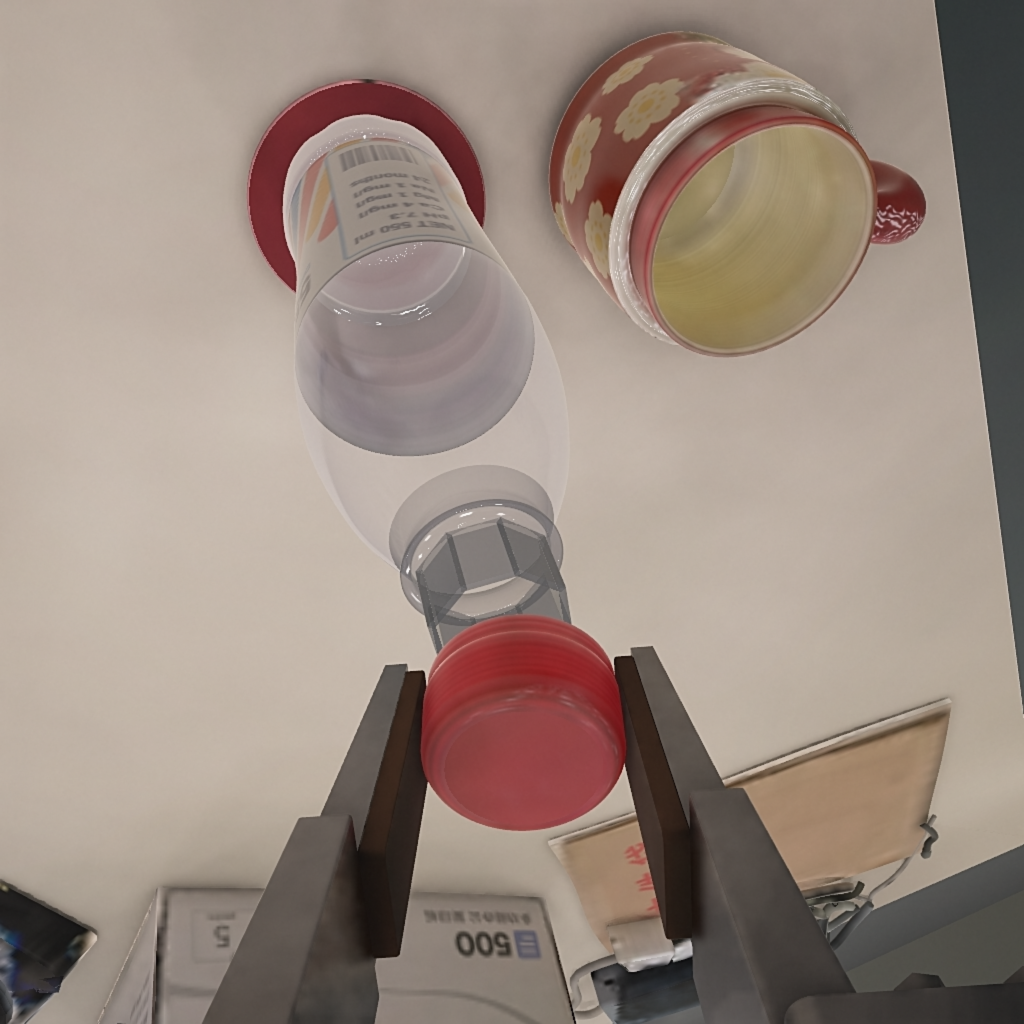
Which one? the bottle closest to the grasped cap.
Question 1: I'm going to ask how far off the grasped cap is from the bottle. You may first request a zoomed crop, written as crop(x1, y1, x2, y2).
crop(310, 500, 640, 830)
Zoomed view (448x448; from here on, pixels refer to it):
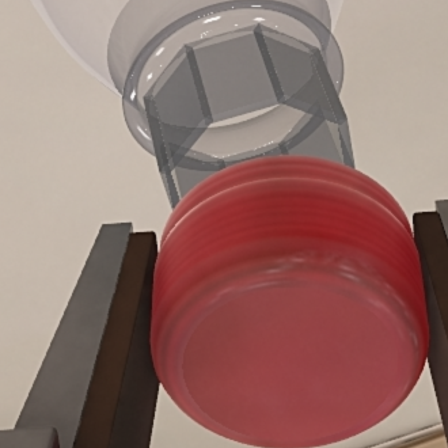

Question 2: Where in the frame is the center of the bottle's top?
[260, 170]

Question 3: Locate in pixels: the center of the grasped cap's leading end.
[287, 255]

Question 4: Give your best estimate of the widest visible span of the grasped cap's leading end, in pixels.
254

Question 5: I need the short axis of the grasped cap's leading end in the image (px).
193

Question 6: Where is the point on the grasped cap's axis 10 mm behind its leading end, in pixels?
[289, 313]

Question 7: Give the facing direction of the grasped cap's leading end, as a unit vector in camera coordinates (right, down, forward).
[-0.01, -0.49, 0.87]

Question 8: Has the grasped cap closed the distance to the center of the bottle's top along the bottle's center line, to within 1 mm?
no

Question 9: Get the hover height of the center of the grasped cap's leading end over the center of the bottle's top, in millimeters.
12

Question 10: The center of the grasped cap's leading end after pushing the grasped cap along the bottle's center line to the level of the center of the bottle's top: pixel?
[264, 184]

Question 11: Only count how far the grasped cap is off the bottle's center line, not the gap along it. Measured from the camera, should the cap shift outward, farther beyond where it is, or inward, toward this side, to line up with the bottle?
Inward

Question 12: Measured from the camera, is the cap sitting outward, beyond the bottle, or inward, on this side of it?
Outward

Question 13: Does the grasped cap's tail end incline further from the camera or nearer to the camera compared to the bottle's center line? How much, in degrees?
13° nearer

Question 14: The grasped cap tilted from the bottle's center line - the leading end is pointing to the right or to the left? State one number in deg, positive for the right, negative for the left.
10

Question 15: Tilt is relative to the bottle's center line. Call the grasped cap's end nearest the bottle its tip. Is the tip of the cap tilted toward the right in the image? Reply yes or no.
yes
